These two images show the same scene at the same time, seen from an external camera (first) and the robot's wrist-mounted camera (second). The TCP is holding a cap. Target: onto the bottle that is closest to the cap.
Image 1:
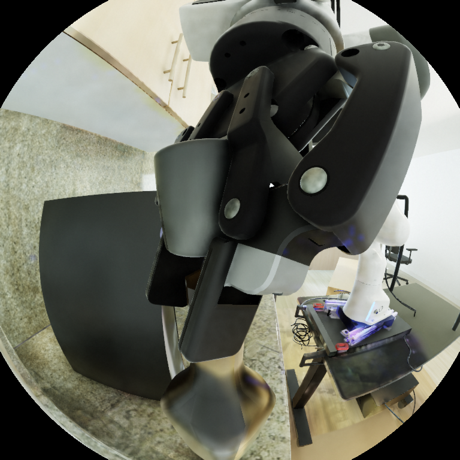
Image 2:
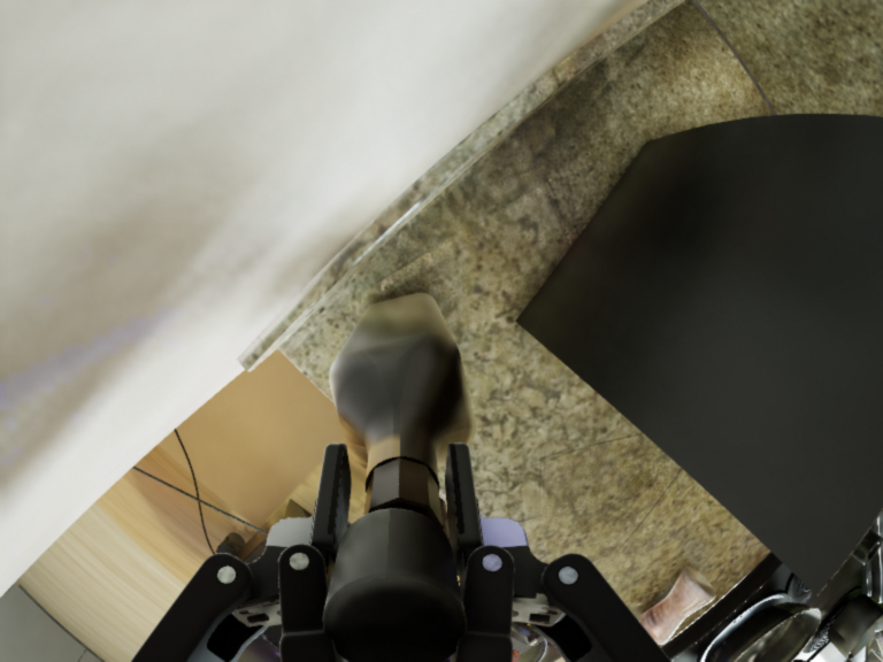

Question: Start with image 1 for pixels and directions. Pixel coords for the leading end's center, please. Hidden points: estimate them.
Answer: x=208, y=242

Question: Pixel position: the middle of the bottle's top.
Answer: x=215, y=279

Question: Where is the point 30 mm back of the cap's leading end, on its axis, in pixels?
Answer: x=199, y=158

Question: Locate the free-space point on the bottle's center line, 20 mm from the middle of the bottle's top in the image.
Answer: x=215, y=231

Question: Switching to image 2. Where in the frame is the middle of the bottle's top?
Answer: x=401, y=530

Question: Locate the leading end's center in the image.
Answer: x=395, y=554

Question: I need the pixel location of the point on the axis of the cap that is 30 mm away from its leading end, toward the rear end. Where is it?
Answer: x=394, y=624

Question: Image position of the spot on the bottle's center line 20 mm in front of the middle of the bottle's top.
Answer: x=401, y=572

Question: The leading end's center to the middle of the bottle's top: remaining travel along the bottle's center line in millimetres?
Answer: 16.4 mm

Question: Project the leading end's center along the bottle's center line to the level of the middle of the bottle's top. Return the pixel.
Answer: x=396, y=520

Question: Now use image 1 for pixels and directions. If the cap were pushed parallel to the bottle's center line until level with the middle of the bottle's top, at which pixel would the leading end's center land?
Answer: x=208, y=283

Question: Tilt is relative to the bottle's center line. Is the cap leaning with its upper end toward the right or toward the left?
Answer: Its upper end is leaning toward the left.

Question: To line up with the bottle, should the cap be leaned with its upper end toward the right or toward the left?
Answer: Its upper end should be leaned toward the right.

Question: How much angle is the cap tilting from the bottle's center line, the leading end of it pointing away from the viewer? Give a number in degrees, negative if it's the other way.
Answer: +4

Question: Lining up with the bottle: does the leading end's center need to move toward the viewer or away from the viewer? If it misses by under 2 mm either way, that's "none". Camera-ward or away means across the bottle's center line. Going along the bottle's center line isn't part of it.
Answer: away
